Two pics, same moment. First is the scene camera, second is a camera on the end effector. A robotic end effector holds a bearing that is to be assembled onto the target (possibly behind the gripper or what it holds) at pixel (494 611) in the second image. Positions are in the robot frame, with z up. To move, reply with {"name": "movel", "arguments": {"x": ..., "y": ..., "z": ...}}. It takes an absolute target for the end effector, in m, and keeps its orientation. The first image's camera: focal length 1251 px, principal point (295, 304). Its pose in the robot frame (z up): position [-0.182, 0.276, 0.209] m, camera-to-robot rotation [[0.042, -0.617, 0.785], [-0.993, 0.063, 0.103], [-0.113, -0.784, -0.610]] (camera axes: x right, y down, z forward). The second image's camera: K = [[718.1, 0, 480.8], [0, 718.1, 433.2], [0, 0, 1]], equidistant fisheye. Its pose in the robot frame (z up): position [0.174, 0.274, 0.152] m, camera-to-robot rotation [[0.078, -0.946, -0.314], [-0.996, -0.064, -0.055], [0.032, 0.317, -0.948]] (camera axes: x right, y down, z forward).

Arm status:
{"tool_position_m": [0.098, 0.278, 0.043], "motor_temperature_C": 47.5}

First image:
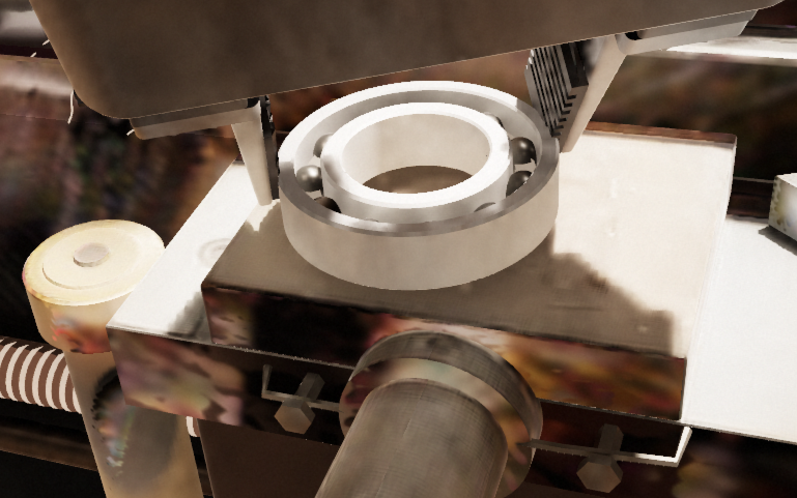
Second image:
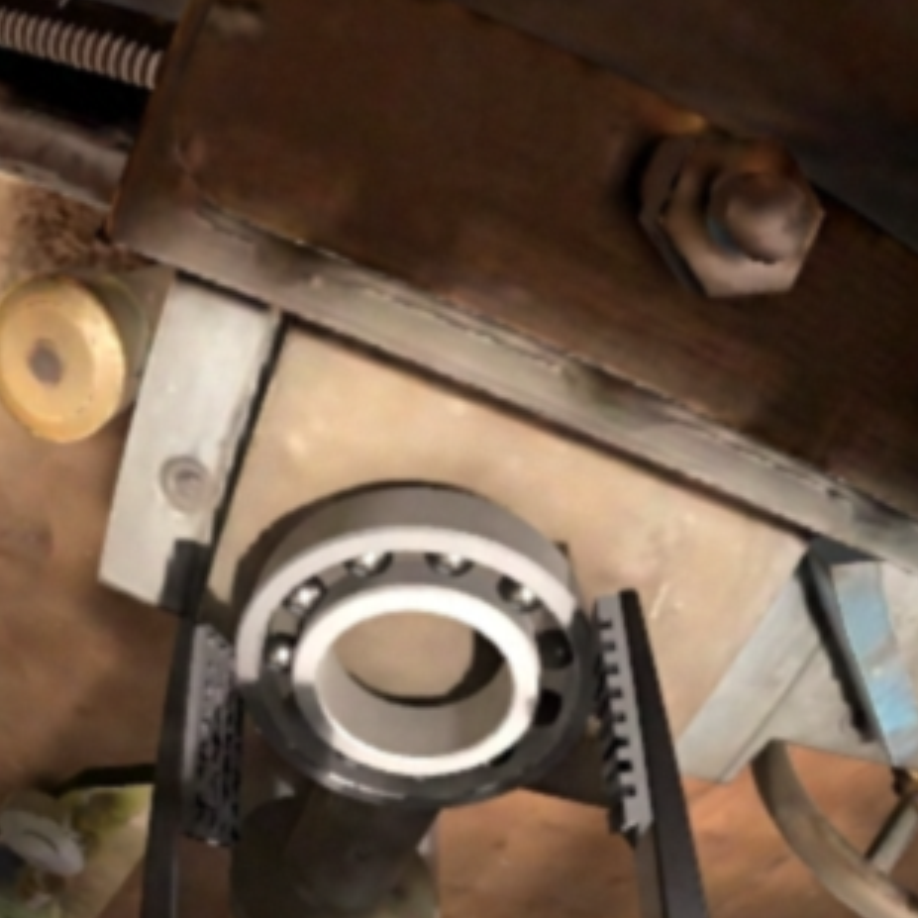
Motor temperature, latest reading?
47.5 C
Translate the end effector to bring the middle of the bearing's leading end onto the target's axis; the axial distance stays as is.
{"name": "movel", "arguments": {"x": 0.103, "y": 0.263, "z": 0.043}}
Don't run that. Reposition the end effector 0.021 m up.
{"name": "movel", "arguments": {"x": 0.098, "y": 0.278, "z": 0.064}}
